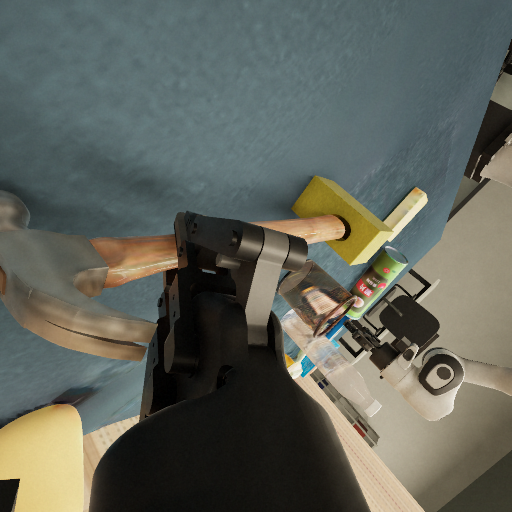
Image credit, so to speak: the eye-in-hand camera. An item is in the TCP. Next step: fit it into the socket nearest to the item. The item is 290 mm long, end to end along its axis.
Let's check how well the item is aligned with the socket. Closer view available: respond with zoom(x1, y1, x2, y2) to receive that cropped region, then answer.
zoom(280, 170, 380, 270)
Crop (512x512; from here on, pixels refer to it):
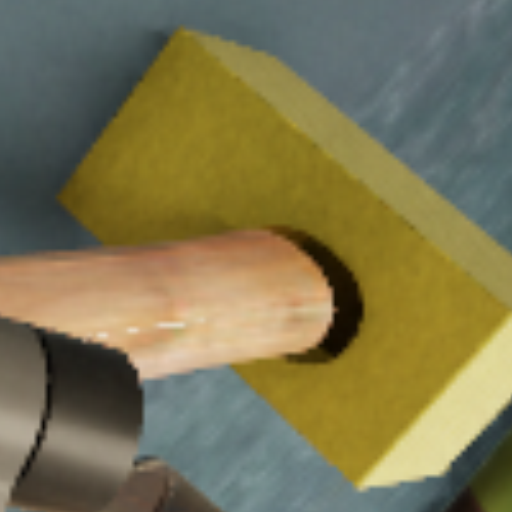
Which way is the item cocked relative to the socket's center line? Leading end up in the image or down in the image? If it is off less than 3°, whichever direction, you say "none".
Up
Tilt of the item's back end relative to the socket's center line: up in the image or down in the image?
Down
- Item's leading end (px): (274, 289)
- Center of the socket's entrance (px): (292, 295)
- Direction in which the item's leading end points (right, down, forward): [0.62, -0.14, 0.77]
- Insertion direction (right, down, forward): [0.60, -0.05, 0.80]
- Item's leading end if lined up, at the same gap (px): (278, 294)
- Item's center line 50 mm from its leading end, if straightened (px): (160, 282)
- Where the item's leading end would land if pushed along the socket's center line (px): (288, 290)
